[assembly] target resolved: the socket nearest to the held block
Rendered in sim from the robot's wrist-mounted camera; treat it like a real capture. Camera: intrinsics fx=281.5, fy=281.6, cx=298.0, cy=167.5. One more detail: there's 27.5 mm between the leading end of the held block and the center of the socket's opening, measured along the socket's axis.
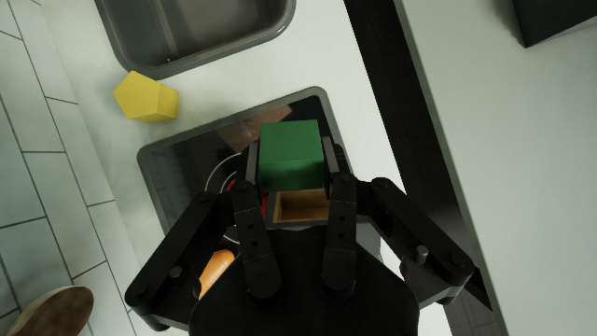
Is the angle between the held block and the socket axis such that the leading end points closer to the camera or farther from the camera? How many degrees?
25° farther

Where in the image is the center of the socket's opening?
[306, 203]

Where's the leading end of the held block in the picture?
[292, 168]

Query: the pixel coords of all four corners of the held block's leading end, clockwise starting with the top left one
[265, 151], [316, 148], [322, 188], [264, 192]

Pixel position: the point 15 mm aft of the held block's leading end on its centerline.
[291, 152]

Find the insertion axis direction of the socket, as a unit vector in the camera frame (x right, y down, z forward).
[0.06, 0.93, 0.35]

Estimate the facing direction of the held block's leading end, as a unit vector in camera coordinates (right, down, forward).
[0.04, 0.70, 0.72]

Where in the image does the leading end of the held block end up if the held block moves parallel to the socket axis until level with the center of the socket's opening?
[294, 204]
